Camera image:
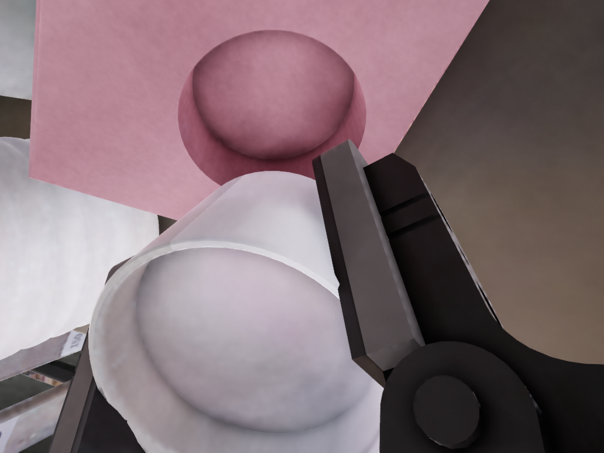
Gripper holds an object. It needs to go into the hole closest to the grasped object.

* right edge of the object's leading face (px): (375, 270)
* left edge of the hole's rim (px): (177, 123)
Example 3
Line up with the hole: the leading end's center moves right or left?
left
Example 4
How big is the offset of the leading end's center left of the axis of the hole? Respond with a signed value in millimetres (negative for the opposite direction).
-2.4
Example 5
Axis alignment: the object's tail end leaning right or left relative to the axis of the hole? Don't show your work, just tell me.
left
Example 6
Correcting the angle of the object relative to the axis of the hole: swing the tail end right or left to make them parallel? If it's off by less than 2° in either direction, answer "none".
right
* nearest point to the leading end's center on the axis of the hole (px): (267, 201)
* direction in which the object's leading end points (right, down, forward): [0.24, -0.30, 0.92]
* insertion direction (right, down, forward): [0.06, -0.56, 0.83]
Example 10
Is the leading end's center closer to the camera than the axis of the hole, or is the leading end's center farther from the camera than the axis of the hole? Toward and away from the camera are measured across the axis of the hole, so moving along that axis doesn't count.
farther
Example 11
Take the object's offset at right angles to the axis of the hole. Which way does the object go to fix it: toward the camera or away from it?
Toward the camera, 15.3 mm.
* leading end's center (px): (278, 258)
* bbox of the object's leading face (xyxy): [191, 169, 374, 337]
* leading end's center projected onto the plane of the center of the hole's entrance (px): (278, 174)
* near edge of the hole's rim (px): (272, 29)
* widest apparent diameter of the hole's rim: 188 px
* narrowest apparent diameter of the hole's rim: 169 px
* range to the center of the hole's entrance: 11.0 cm
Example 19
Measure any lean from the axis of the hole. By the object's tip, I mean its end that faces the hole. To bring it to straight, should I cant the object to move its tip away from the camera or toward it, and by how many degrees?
Tip toward the camera, 16°
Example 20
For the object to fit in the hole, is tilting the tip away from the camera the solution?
No
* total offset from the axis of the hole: 15.5 mm
